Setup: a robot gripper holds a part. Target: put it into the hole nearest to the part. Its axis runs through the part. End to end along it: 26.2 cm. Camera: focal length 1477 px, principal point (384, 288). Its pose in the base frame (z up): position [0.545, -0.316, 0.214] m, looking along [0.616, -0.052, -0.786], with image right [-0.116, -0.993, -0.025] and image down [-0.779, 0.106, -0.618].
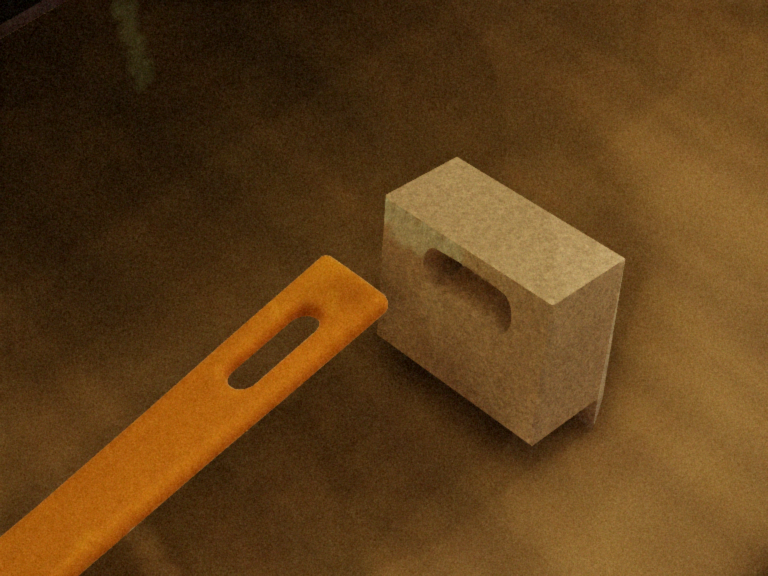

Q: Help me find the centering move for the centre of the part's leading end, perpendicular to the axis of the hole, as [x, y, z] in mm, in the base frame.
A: [-15.1, -11.7, 1.3]

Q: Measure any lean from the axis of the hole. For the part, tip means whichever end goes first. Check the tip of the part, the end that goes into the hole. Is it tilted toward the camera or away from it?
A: Toward the camera

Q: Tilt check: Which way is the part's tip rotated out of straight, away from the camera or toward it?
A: The tip is rotated 13.5° toward the camera.
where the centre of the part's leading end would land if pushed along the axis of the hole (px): (409, 249)
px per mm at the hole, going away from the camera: 2.5
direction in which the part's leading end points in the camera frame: [0.71, -0.61, 0.35]
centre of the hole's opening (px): (466, 289)

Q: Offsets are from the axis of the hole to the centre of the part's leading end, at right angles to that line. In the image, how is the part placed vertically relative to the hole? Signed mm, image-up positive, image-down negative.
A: +15.2 mm

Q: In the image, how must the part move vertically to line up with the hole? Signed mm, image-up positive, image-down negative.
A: -15.2 mm
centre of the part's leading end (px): (359, 278)

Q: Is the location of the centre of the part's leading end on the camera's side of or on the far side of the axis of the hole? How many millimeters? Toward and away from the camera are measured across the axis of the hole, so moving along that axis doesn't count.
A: far side, 11.6 mm

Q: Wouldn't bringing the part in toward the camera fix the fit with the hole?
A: Yes
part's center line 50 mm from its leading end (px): (199, 413)

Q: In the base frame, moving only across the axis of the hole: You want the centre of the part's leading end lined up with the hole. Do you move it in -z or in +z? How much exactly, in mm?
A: +z, 1.3 mm

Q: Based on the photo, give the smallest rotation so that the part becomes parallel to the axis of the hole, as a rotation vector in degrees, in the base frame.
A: [13, 10, -1]

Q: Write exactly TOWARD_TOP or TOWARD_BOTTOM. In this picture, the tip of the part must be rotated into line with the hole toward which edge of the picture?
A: TOWARD_BOTTOM

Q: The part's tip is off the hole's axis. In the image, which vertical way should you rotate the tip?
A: Down
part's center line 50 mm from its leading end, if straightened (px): (192, 373)
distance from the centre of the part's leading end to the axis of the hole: 19.1 mm
